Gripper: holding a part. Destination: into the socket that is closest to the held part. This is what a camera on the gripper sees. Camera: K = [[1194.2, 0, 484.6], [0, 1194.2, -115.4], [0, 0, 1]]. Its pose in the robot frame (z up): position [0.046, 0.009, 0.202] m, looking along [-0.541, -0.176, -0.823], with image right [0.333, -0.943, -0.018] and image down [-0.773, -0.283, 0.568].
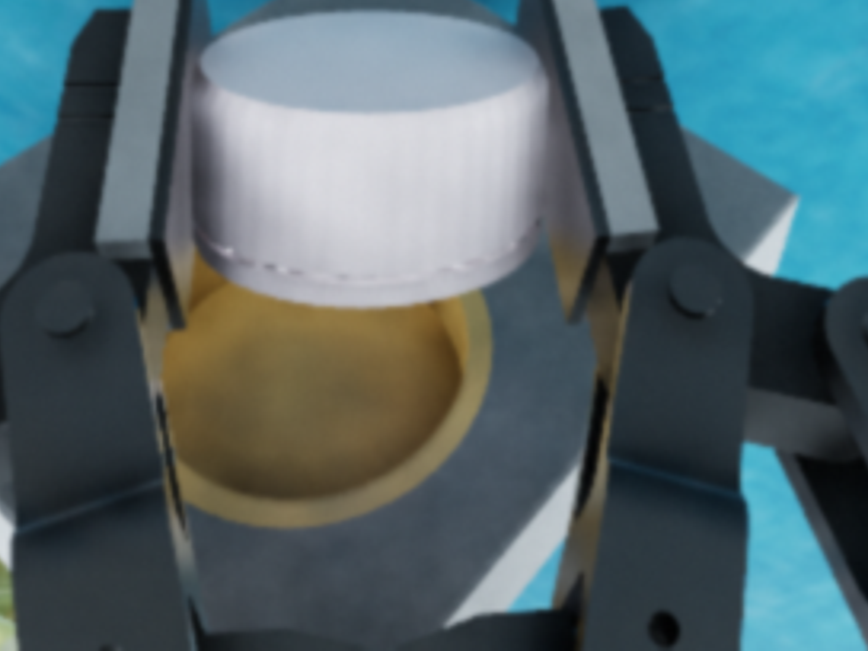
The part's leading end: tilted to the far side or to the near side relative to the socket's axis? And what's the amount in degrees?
Near side, 26°

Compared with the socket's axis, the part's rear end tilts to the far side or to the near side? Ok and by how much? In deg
Far side, 26°

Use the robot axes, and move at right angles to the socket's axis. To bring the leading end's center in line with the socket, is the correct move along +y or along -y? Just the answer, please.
+y

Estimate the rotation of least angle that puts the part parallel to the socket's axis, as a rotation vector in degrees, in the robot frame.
[7, -25, -2]

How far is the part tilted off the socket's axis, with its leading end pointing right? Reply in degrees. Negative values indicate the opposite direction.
-1

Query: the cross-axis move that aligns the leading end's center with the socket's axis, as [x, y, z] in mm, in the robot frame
[-2.7, 9.6, -10.5]

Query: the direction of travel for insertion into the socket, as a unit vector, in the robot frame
[-0.96, -0.27, 0.00]

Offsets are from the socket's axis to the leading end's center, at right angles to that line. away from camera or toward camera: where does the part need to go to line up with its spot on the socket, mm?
away from camera, 11.7 mm

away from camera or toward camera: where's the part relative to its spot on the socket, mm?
toward camera, 11.7 mm

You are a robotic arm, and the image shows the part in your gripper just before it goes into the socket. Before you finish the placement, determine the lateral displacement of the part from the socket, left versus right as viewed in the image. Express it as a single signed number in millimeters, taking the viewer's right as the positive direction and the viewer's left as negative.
+8.5 mm

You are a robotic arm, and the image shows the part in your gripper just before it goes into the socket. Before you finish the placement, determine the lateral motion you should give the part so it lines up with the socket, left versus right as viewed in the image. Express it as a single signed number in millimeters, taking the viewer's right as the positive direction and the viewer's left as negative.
-8.5 mm

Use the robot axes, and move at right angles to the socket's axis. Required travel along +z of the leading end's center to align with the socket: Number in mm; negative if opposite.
-10.5

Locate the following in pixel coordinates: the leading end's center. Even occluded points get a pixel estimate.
[369, 224]

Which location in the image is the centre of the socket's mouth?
[305, 338]

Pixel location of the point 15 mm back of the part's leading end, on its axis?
[371, 104]

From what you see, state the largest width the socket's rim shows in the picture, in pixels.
335 px

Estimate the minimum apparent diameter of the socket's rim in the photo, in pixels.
287 px

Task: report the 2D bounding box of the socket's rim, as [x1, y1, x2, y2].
[136, 209, 468, 500]

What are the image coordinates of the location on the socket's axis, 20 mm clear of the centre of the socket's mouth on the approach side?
[302, 249]

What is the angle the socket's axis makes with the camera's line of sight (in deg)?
35°

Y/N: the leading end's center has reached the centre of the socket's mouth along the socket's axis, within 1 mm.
No

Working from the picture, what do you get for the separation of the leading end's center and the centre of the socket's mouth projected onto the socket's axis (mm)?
38.9 mm

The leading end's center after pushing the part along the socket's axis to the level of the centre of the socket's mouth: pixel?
[366, 409]
